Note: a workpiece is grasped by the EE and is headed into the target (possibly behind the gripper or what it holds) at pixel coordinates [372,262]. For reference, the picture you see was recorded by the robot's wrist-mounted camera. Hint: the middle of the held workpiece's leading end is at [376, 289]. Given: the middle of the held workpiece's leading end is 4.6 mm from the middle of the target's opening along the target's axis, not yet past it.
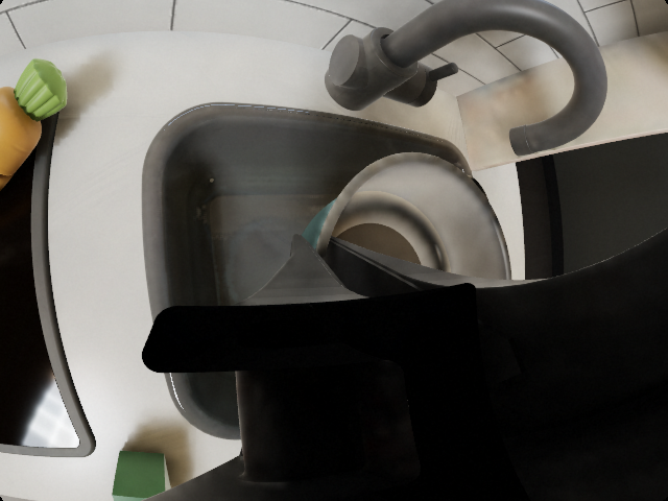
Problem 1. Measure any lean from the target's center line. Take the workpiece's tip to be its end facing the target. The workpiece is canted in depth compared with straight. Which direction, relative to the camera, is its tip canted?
Away from the camera
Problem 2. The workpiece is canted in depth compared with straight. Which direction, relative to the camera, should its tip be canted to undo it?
Toward the camera
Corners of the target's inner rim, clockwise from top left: [160, 111], [465, 150], [477, 341], [200, 444]
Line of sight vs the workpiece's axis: 34.6°
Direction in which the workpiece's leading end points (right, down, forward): [-0.44, 0.10, 0.89]
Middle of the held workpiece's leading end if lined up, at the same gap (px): [376, 262]
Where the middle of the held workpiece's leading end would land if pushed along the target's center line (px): [371, 289]
